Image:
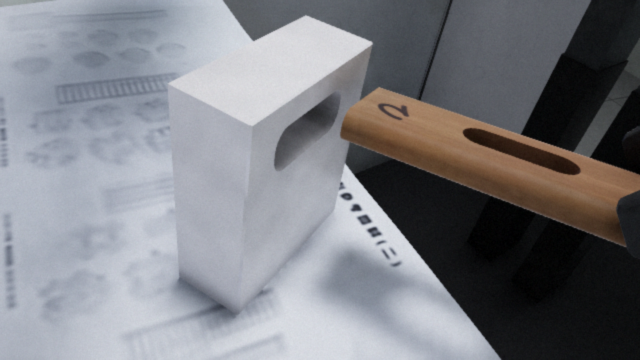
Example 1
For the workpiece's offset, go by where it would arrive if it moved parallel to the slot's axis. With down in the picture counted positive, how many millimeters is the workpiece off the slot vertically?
-11 mm
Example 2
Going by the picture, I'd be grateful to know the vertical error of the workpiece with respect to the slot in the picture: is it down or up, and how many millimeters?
Up, 11 mm
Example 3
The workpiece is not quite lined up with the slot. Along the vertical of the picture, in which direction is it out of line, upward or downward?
Upward
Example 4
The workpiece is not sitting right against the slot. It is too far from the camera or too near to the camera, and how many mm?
Too far from the camera, by 10 mm.
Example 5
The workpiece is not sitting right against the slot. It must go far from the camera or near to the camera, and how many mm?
Near to the camera, by 10 mm.
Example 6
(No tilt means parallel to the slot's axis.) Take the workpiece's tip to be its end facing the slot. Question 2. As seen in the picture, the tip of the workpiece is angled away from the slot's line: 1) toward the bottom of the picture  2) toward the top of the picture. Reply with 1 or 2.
1
